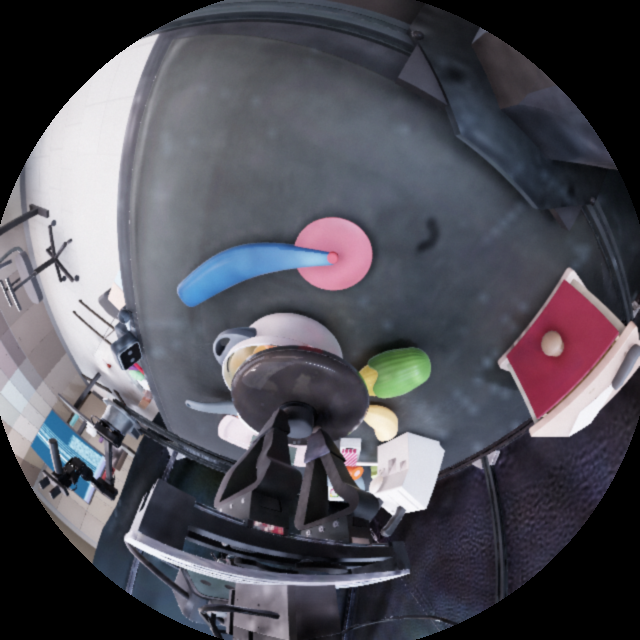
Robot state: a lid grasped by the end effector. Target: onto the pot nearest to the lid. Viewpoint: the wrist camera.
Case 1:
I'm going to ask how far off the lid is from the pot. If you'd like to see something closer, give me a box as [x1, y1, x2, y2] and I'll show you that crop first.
[190, 250, 520, 580]
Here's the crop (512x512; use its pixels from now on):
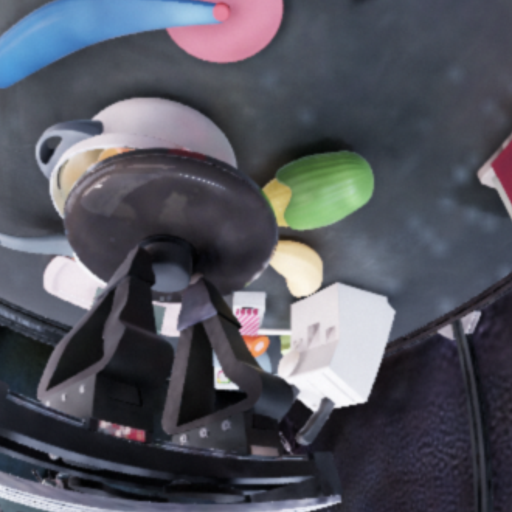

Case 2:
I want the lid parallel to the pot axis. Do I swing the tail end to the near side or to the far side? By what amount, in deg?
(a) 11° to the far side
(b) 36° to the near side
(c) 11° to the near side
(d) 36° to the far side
a

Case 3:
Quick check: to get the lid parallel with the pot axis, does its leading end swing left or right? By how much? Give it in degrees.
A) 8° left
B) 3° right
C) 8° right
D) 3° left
B

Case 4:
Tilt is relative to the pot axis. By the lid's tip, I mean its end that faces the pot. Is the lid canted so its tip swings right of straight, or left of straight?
Left

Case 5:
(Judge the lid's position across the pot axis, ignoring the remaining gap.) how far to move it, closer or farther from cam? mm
farther, 13 mm

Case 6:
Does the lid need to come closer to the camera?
No.

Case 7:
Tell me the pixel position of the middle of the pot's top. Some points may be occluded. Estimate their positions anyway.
(141, 219)

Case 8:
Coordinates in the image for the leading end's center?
(169, 235)

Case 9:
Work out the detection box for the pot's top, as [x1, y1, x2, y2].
[49, 145, 240, 267]

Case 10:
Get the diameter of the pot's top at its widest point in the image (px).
197

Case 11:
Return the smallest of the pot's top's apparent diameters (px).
112

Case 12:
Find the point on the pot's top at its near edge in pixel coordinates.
(154, 151)

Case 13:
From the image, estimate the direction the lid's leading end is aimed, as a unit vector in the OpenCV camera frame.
[0.03, -0.45, 0.89]

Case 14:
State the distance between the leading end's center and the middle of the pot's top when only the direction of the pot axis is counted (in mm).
15

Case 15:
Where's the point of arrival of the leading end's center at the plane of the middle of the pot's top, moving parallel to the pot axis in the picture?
(174, 214)
